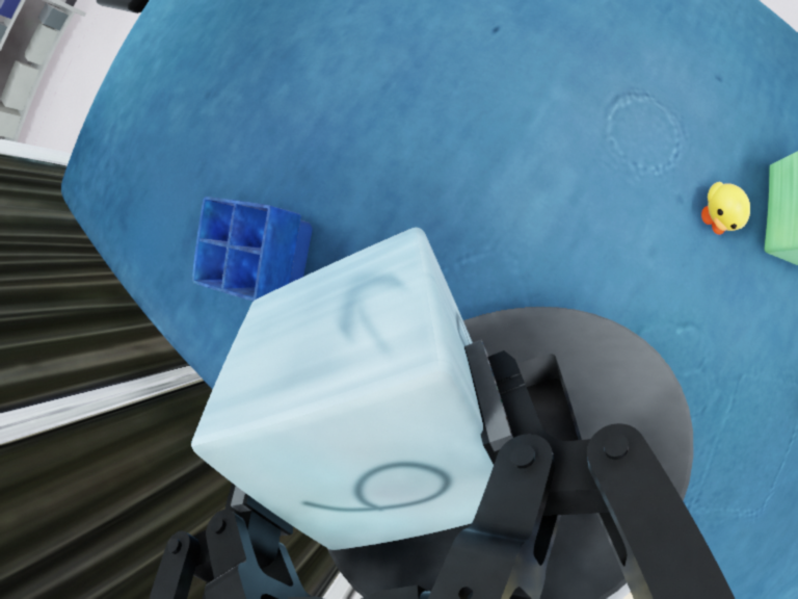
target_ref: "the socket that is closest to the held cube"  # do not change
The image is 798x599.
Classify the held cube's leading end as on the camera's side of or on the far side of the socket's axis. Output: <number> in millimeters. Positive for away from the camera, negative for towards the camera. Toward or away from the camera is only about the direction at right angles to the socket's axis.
-1.8

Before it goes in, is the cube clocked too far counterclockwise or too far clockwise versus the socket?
counterclockwise

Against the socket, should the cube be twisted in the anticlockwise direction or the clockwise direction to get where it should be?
clockwise
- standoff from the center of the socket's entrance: 15.8 mm
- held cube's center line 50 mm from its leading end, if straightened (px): (352, 368)
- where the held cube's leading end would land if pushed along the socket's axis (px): (428, 473)
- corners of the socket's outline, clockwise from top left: (413, 391), (554, 352), (595, 489), (404, 526)
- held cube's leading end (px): (413, 454)

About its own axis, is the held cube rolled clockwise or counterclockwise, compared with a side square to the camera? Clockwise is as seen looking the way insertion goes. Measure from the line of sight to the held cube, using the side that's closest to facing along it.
clockwise
